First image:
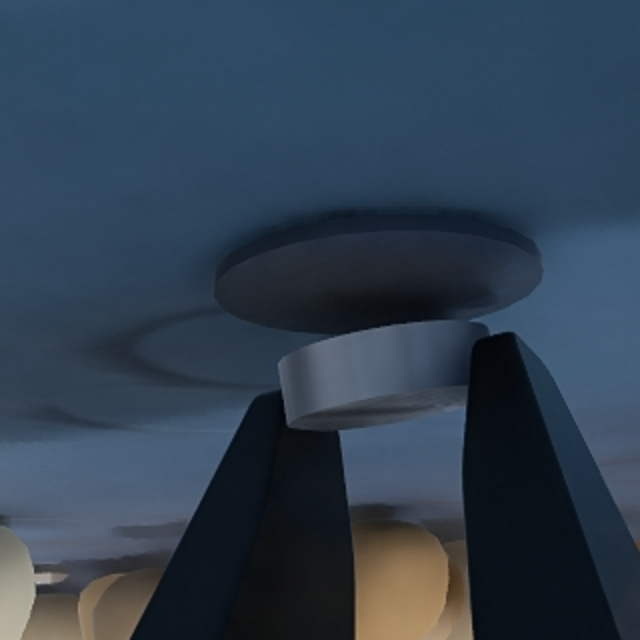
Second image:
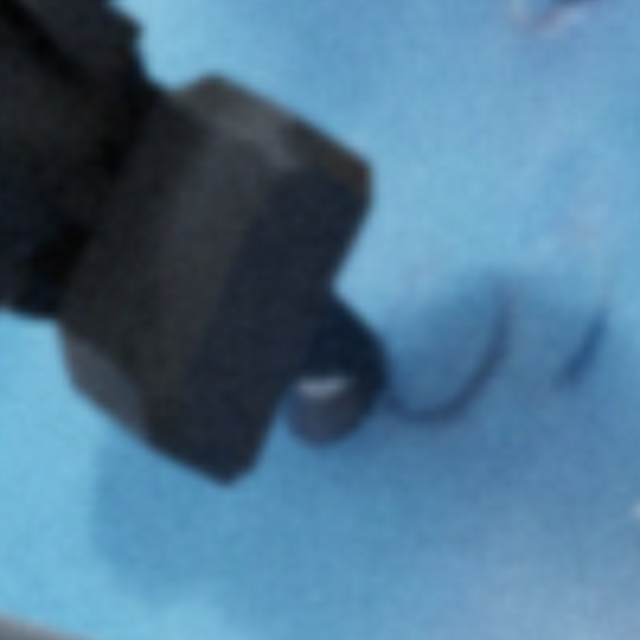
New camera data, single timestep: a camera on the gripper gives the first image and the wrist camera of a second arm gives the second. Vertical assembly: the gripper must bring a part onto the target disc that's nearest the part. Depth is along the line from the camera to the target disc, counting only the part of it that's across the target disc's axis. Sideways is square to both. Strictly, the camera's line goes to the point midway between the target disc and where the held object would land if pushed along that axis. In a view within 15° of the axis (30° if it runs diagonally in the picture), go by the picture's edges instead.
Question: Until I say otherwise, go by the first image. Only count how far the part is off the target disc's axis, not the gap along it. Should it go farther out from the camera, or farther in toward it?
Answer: Farther in toward the camera, 5 mm.
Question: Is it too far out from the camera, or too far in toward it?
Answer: Too far out from the camera, 5 mm.
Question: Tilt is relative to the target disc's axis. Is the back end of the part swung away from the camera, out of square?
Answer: Yes
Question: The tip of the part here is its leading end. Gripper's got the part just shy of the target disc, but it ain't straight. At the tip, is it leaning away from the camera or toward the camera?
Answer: Toward
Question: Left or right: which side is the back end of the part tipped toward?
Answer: Right
